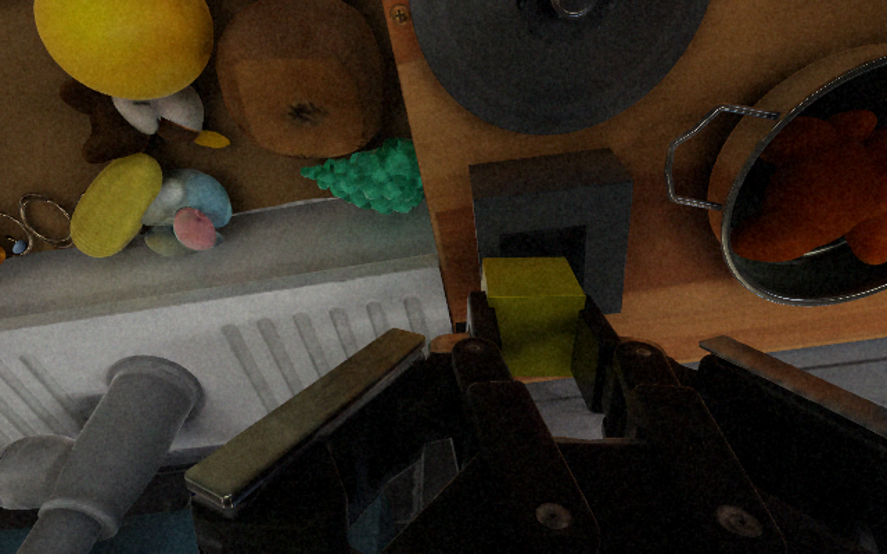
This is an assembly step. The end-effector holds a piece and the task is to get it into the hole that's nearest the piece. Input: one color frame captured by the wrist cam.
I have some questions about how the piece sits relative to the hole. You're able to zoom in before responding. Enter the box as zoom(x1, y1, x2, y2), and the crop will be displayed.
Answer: zoom(410, 150, 690, 430)
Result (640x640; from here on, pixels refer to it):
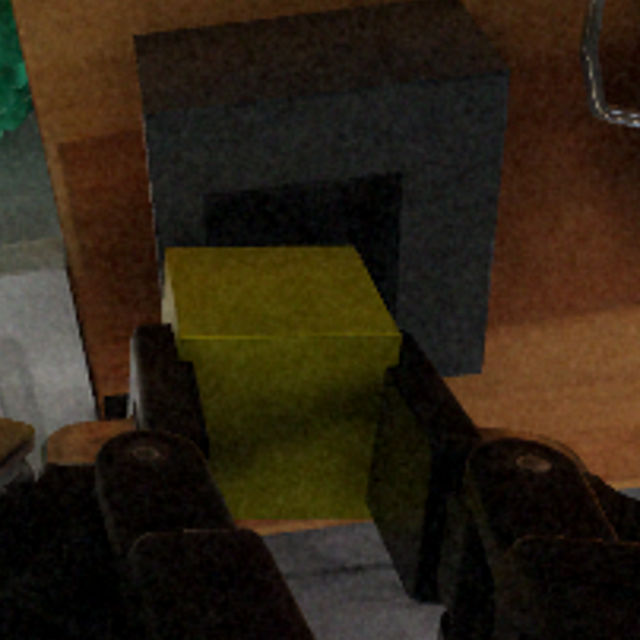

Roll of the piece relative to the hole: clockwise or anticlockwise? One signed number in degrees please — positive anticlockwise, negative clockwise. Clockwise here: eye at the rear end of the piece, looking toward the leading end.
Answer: -7

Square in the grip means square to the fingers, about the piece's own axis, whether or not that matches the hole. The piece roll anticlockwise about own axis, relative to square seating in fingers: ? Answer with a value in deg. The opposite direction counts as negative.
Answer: +2
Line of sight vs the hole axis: 36 deg

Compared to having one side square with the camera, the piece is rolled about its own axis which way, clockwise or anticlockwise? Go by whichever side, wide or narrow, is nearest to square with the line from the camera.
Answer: Clockwise
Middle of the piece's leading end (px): [253, 331]
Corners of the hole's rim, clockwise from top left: [202, 194], [402, 171], [396, 332], [214, 351]

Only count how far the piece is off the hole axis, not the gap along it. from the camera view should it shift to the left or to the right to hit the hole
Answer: to the right

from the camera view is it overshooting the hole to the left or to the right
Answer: to the left
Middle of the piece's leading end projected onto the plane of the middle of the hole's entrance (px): [242, 279]
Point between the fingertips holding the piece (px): [267, 380]
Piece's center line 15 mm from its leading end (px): [268, 381]
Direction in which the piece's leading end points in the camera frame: [0.00, -0.45, 0.89]

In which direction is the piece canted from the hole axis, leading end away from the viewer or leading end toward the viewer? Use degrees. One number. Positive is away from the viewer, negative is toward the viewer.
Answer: +9

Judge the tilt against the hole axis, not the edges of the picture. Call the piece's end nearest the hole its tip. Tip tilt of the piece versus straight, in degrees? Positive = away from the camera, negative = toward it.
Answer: +9°
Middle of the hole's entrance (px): [303, 266]
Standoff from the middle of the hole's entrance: 14.3 mm
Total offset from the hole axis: 10.3 mm
